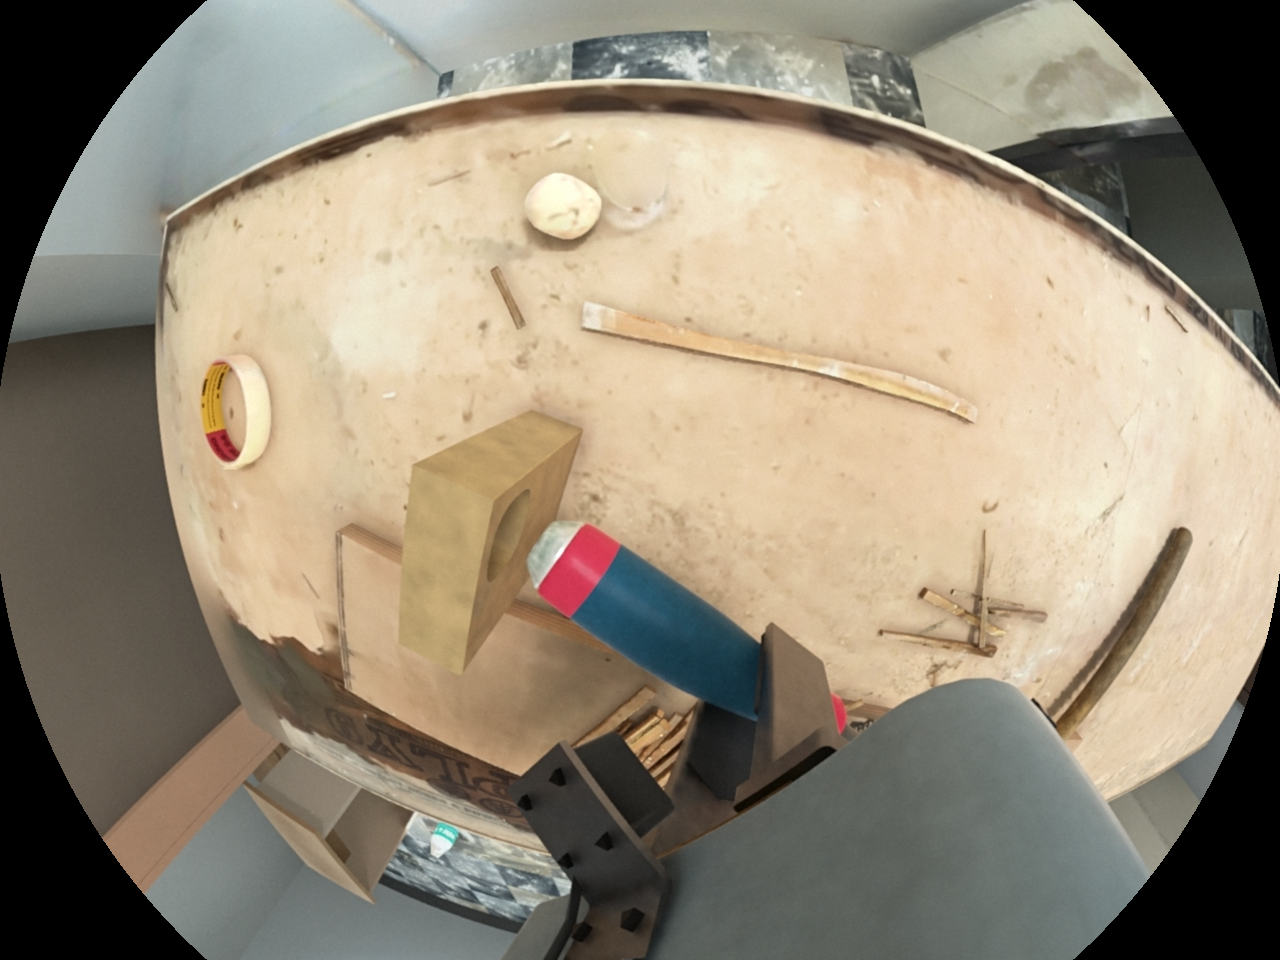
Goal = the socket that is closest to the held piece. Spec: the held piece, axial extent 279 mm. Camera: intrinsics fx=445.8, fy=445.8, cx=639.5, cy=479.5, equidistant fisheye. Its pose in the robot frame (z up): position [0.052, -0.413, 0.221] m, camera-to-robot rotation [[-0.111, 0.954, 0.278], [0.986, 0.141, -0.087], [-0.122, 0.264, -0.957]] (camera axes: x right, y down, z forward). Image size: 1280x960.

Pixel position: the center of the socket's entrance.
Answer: (509, 535)

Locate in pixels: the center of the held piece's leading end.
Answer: (538, 539)

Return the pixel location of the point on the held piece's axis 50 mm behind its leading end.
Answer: (650, 618)

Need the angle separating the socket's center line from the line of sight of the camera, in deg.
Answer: 76°

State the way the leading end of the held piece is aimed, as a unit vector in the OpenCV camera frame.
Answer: [-0.81, -0.59, -0.03]

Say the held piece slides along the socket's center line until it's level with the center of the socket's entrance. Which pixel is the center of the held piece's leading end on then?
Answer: (512, 528)

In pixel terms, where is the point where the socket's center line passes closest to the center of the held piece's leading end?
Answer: (535, 546)

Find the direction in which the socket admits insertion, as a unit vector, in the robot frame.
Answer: [-0.23, -0.97, 0.00]

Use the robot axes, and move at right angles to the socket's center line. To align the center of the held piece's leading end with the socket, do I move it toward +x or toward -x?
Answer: +x

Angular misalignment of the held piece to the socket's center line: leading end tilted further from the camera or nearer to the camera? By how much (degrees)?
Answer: nearer, 6°

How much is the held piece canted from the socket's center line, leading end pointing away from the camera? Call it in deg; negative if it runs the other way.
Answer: -6

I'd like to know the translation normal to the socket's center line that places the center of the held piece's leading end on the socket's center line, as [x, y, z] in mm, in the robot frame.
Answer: [2.0, -0.5, 1.6]

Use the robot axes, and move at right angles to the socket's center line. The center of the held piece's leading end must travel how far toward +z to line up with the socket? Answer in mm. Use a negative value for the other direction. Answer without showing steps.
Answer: 1.6

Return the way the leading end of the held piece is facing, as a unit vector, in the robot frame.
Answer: [-0.48, -0.88, -0.02]

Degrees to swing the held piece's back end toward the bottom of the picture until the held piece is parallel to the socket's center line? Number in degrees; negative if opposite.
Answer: -14

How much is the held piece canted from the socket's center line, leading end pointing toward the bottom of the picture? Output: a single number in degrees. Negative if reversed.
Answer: -14

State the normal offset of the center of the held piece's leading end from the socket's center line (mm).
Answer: 2.6 mm
